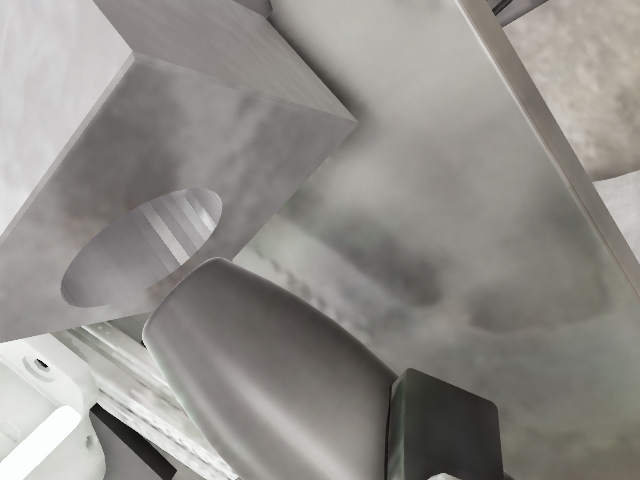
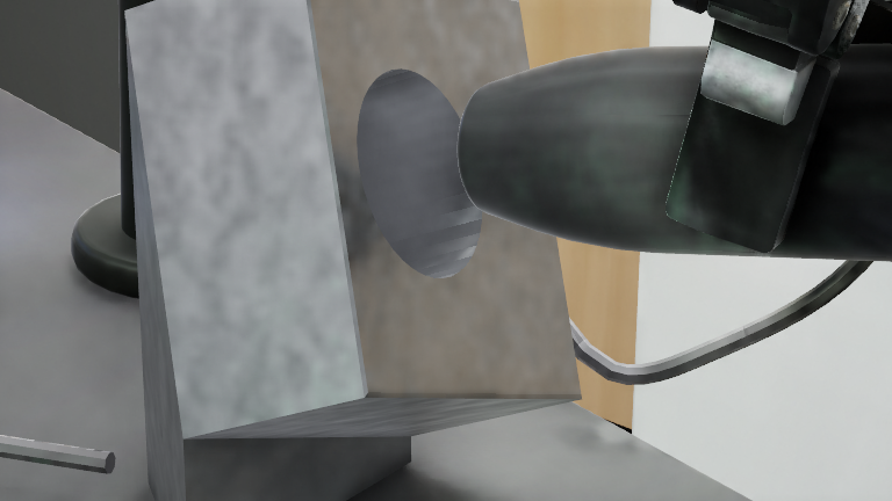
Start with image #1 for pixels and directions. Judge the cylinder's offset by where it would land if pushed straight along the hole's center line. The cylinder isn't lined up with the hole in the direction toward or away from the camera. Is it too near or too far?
Too near
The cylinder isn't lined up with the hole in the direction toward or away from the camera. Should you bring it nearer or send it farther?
Farther
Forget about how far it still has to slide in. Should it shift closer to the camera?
No
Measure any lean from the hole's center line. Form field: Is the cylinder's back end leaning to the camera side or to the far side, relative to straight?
The back end leans 8.2° to the far side.
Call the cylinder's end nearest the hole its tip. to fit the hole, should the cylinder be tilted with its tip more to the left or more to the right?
right
